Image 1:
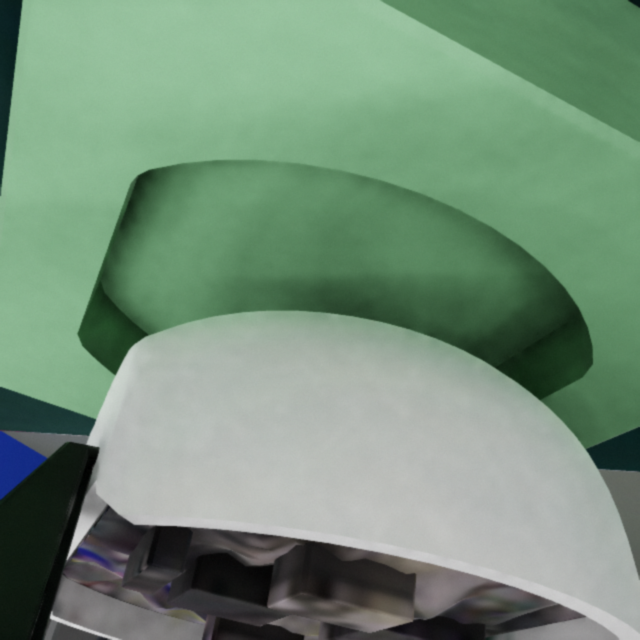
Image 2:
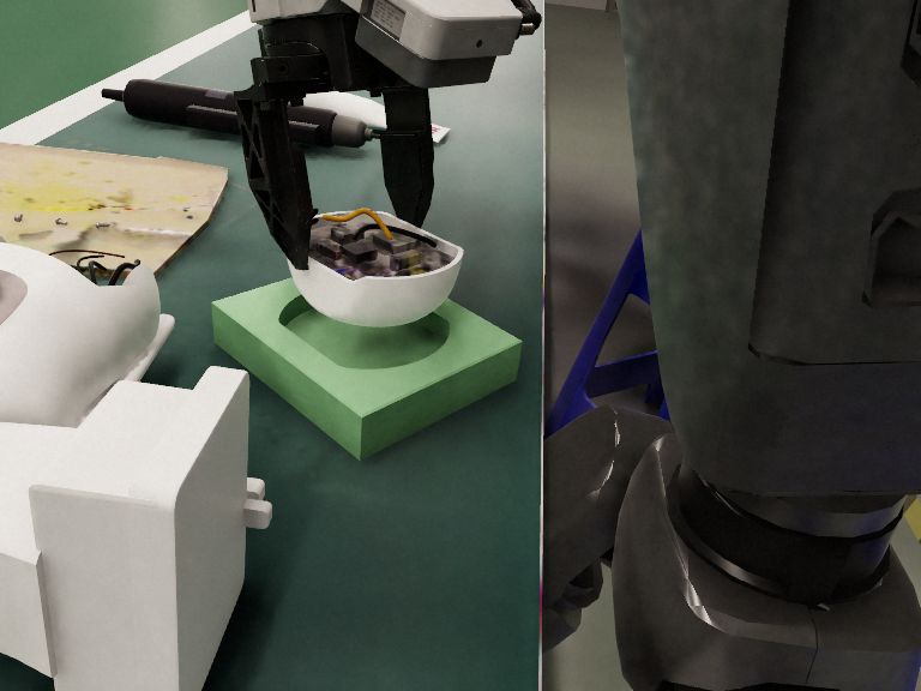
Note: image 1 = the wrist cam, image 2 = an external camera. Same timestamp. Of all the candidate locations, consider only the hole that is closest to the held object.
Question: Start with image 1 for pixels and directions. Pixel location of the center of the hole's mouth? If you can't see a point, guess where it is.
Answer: [311, 354]
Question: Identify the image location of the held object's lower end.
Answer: [327, 425]
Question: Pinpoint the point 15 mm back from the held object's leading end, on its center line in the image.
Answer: [313, 525]
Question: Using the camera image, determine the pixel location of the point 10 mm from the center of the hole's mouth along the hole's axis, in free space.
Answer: [298, 411]
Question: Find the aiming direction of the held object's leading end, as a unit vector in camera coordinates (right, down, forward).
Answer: [0.14, -0.82, 0.55]
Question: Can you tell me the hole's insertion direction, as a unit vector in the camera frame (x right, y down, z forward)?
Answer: [0.18, -0.83, 0.54]
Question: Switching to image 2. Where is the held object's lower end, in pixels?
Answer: [371, 297]
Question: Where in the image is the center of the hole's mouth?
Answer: [365, 321]
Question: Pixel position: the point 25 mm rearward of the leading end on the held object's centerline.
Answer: [374, 249]
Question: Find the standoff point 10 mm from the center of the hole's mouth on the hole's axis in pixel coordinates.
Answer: [366, 303]
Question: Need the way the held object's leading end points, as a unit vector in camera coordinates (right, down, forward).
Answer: [-0.10, 0.87, 0.48]
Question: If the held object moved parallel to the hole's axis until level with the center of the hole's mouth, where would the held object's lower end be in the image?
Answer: [370, 317]
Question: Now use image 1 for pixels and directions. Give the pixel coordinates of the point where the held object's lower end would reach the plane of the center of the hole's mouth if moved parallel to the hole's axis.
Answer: [340, 360]
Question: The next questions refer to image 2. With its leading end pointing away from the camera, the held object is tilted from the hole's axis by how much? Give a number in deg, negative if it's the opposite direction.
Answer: -3
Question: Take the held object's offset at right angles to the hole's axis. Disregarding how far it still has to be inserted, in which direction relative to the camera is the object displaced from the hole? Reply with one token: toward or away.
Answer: away
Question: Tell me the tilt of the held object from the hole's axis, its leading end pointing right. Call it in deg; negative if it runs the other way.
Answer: 0
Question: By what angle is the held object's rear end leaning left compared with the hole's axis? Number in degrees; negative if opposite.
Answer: 0
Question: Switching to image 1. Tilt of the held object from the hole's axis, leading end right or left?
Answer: left
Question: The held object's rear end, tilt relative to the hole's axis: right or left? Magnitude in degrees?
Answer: 3° right
